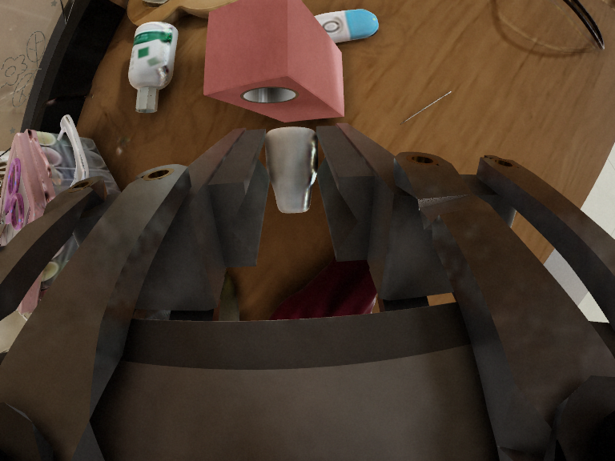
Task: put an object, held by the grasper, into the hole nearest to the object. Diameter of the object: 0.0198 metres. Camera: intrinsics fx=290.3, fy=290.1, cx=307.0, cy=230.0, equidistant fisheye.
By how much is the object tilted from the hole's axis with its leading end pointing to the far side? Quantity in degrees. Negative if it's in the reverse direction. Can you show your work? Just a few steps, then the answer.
If it were straight, the object would be seen about 80° from end-on
It's seen about 76° from end-on
Its back end leans 80 - 76 = 4° to the near side, so its leading end points to the far side
=> +4

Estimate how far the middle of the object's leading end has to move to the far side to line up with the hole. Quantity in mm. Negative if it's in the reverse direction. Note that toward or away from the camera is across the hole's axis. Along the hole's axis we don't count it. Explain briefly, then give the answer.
Leading end at (291, 132), hole at (269, 95)
Gap along the axis ≈ 16.5 mm
Pushed straight in, it lands at (290, 90)
Its miss has a component of 4.7 px to the near side
Scale that way ≈ 0.75 px/mm
Offset = 4.7 / 0.75 = 6.3 mm
=> +6.3

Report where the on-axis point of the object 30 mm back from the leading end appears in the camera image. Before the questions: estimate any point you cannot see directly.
(292, 212)

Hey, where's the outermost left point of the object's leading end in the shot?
(264, 132)

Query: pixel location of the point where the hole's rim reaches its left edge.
(243, 96)

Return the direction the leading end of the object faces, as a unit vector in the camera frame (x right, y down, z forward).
[-0.02, -0.99, -0.10]

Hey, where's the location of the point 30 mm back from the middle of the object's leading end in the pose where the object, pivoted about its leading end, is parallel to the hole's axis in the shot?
(292, 211)

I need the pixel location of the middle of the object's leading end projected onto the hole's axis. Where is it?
(270, 135)
